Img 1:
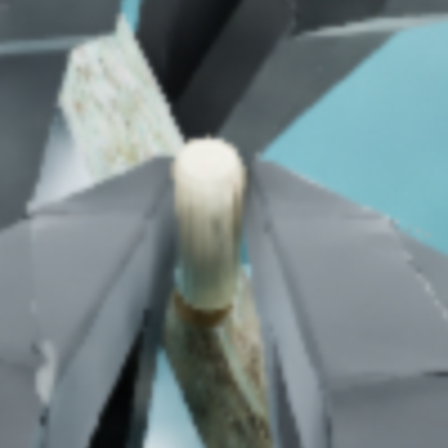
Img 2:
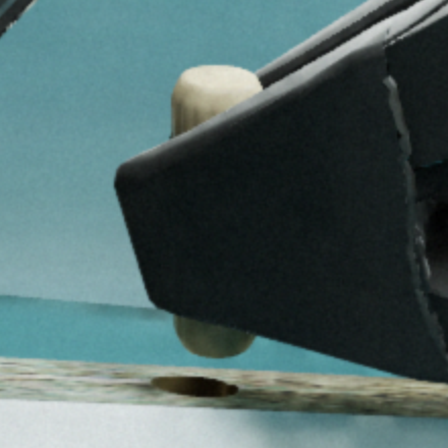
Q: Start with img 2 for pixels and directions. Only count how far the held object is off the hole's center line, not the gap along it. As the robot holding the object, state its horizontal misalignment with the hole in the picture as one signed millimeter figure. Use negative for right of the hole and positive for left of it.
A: -1.8 mm
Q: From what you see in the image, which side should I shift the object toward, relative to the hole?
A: The left
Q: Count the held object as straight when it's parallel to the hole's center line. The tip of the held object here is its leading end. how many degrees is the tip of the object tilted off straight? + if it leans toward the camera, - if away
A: -16°
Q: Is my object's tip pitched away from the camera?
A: Yes.
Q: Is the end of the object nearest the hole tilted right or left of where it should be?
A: right
